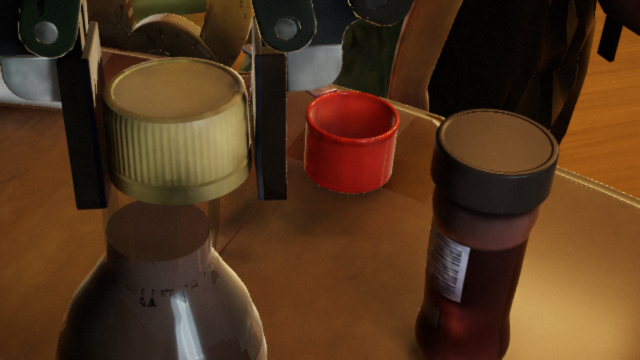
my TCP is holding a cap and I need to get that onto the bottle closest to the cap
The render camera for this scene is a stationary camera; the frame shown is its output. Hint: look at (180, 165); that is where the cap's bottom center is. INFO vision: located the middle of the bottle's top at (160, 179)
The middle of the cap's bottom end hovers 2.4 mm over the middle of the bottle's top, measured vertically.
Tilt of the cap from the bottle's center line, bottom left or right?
Right
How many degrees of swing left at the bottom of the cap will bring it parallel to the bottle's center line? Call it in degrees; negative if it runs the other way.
3
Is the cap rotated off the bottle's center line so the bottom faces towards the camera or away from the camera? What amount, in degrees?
Towards, 4°
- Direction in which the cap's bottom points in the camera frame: [-0.01, 0.85, 0.53]
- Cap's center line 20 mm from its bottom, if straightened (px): (179, 91)
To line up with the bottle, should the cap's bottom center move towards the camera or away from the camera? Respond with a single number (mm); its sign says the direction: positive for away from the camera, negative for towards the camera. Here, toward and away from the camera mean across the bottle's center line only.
-1.7
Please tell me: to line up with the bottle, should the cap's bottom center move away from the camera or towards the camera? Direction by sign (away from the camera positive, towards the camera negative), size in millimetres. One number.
-1.7
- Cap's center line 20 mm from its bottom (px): (175, 88)
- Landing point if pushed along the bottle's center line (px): (180, 174)
